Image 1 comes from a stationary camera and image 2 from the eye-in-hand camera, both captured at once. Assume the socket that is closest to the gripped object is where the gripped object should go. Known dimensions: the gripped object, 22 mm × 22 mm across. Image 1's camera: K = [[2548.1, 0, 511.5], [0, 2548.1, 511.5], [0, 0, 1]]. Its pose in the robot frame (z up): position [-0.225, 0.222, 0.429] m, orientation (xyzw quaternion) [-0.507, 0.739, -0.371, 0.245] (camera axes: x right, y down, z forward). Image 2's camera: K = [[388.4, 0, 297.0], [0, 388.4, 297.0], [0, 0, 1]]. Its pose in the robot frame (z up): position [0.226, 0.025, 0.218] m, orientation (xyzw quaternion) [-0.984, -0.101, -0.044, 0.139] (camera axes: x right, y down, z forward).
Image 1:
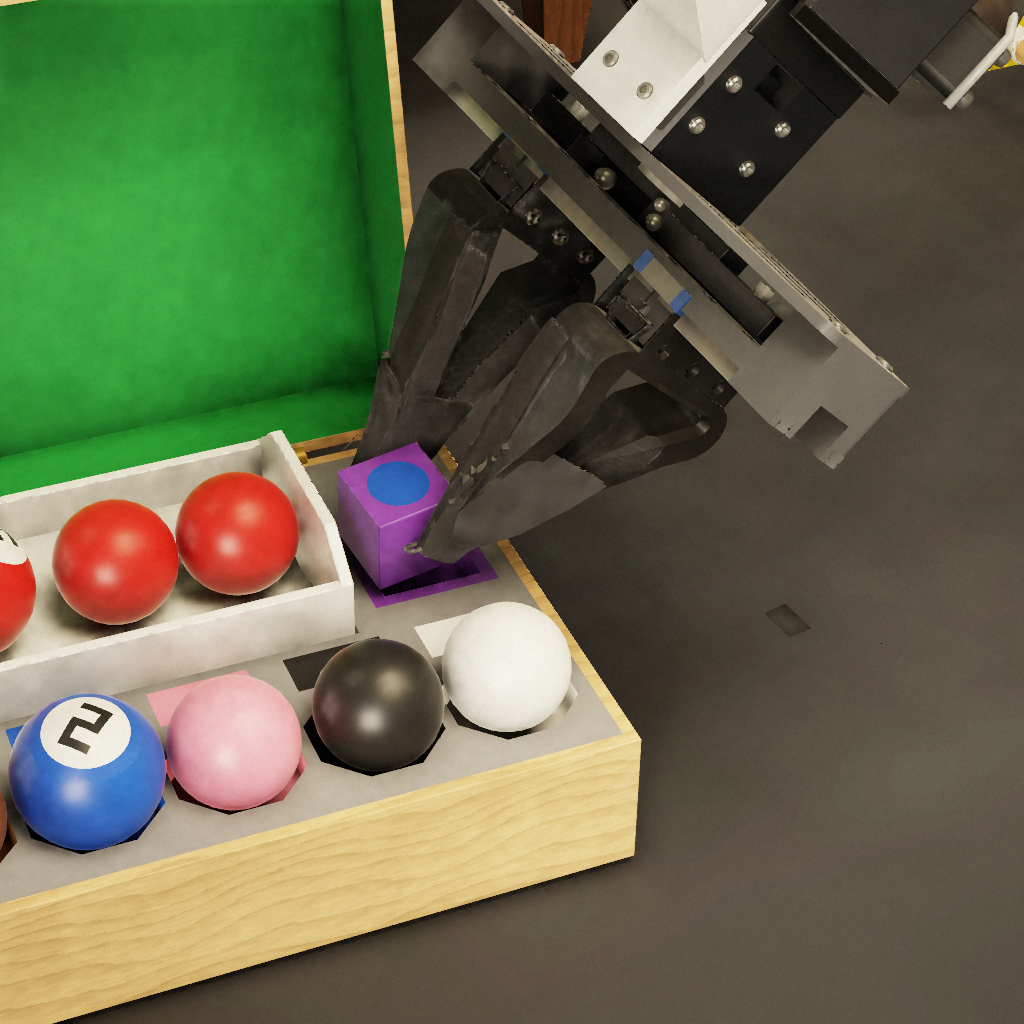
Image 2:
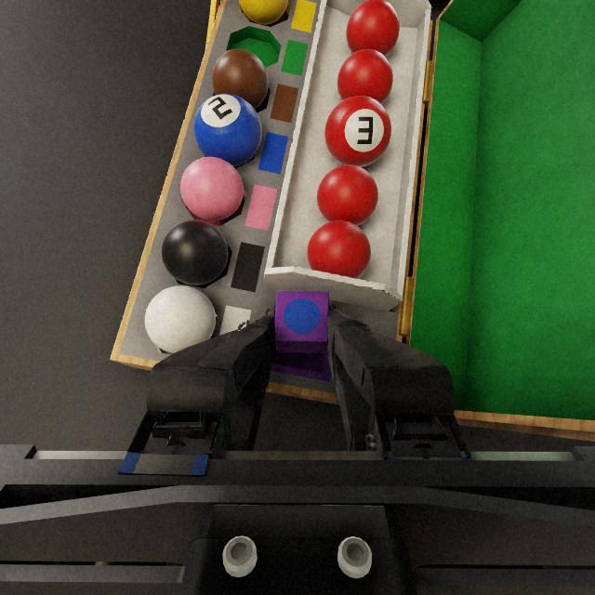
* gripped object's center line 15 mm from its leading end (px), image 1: [398, 503]
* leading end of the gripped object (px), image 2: [302, 329]

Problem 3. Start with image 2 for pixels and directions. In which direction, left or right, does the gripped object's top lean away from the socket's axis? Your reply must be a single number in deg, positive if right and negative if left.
-8

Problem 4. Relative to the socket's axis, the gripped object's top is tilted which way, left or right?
left

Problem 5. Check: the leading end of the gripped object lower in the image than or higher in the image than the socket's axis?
higher
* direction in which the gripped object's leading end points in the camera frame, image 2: [0.02, 0.33, 0.94]
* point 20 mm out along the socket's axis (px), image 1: [414, 490]
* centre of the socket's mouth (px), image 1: [414, 555]
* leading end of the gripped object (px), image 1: [398, 546]

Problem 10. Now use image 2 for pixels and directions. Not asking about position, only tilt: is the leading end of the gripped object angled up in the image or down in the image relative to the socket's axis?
down

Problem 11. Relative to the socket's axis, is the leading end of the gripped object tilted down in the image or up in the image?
down

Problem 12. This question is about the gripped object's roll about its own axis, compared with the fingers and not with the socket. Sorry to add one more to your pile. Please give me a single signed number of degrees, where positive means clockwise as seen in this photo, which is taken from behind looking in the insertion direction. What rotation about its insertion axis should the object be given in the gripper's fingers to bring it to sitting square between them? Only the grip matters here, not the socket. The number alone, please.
-2
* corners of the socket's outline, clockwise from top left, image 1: [350, 536], [444, 515], [480, 574], [384, 596]
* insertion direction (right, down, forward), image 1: [-0.01, 0.80, 0.61]
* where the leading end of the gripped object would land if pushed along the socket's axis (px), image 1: [398, 562]

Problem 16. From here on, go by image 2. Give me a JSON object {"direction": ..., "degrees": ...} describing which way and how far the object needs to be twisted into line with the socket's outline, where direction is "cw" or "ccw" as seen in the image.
{"direction": "cw", "degrees": 9}

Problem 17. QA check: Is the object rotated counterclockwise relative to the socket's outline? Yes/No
Yes
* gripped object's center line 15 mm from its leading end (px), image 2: [302, 320]
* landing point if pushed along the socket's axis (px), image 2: [301, 331]
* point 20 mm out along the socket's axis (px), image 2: [307, 334]
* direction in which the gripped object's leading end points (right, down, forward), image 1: [-0.03, 0.70, 0.71]
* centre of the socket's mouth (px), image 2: [301, 341]

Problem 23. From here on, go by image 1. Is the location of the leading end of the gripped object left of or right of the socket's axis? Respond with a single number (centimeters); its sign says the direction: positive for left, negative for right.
0.41

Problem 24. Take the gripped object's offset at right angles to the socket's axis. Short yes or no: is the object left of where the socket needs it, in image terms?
Yes
